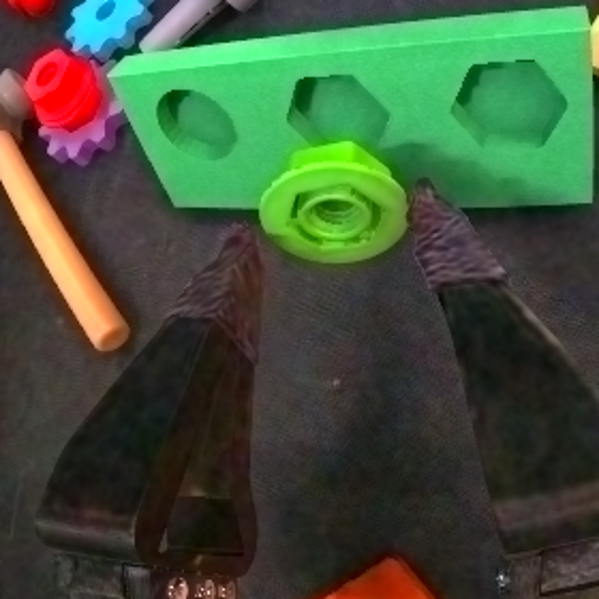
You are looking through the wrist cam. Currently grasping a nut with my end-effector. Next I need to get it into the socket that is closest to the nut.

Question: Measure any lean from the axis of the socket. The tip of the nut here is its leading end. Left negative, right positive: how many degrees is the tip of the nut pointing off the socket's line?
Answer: -14°
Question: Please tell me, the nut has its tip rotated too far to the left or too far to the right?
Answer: Too far to the left.
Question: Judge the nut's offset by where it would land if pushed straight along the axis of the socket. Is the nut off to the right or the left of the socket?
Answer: It's off to the right.
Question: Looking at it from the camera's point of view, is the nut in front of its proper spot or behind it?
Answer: front
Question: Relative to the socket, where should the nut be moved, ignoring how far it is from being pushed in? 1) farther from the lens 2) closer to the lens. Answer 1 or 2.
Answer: 1
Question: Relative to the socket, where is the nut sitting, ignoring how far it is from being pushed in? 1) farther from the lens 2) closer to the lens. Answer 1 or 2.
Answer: 2
